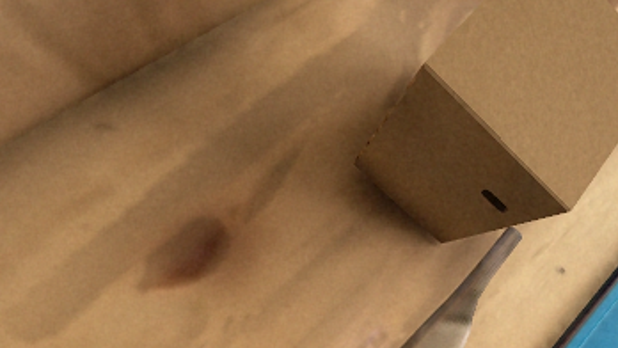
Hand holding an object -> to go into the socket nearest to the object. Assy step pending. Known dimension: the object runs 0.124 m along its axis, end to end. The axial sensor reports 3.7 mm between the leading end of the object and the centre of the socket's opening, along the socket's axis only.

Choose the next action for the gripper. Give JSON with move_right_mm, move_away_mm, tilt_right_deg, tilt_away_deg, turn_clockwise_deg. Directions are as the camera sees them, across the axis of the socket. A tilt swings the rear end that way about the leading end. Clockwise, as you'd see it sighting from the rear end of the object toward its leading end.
{"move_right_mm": -6.8, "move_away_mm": 3.5, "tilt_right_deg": 0, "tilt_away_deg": -7, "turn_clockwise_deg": 0}
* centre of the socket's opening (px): [494, 201]
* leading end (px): [516, 229]
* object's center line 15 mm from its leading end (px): [470, 292]
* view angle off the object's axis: 73°
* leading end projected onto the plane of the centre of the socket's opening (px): [527, 215]
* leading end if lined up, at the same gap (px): [484, 214]
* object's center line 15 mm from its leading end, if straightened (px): [472, 291]
